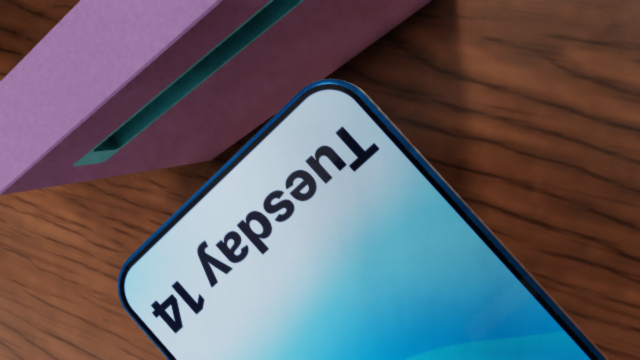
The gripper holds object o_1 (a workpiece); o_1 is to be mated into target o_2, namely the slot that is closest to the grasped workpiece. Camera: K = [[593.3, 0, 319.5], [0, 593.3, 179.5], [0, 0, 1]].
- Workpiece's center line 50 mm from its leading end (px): (361, 341)
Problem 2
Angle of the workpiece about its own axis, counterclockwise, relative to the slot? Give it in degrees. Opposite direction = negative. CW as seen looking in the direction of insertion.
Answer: -10.8
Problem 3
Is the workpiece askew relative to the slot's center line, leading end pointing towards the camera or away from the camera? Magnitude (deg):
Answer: Towards, 2.2 degrees
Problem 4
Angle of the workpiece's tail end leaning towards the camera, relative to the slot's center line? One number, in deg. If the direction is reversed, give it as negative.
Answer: -2.2
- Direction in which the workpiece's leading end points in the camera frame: [-0.67, -0.74, 0.04]
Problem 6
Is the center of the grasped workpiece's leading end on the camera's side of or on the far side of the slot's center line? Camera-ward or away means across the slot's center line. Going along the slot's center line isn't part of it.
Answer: Camera's side
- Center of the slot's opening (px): (191, 79)
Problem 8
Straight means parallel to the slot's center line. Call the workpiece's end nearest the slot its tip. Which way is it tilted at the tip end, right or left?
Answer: left
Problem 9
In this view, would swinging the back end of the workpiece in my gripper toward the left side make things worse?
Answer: No
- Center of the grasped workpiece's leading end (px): (214, 175)
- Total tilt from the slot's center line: 12.6 degrees
